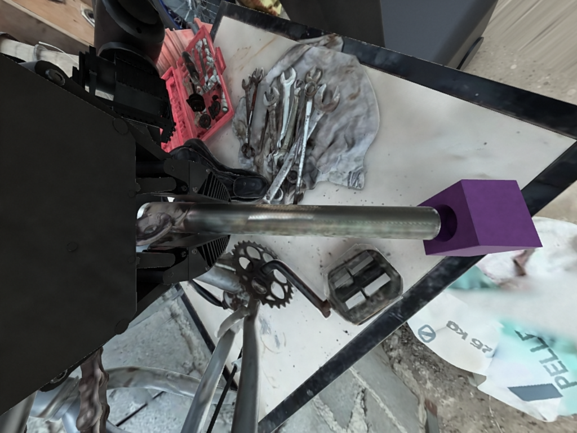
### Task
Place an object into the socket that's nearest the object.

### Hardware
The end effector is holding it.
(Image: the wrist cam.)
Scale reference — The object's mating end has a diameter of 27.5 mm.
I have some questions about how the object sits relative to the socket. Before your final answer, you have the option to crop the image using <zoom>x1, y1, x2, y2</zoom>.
<zoom>260, 120, 500, 360</zoom>
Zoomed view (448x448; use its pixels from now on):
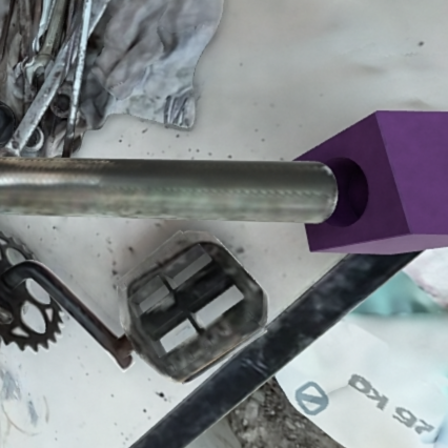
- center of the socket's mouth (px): [337, 192]
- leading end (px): [315, 192]
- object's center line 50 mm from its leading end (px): [200, 190]
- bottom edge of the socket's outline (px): [337, 227]
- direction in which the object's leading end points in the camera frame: [1.00, 0.02, -0.07]
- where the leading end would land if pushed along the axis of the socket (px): [341, 192]
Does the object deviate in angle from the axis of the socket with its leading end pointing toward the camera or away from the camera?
toward
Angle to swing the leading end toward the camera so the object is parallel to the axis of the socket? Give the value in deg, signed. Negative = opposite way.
-2
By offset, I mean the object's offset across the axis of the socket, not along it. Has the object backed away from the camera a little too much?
No
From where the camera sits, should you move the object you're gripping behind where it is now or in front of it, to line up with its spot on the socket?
Behind
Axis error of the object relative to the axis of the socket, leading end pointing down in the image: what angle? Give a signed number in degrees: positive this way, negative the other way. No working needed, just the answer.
0
